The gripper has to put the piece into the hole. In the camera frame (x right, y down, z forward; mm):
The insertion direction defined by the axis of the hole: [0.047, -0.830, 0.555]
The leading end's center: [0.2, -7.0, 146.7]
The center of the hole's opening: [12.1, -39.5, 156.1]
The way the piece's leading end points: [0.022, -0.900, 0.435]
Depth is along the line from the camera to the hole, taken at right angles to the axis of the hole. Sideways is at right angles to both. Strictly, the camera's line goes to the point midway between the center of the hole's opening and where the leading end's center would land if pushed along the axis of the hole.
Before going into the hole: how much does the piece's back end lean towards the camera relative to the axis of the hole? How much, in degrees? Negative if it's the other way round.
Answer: -8
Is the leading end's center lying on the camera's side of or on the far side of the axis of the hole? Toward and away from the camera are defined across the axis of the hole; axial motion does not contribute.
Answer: Far side
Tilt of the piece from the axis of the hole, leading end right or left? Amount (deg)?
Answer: 1° left
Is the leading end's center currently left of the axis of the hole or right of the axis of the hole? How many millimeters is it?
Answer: 10.5 mm left
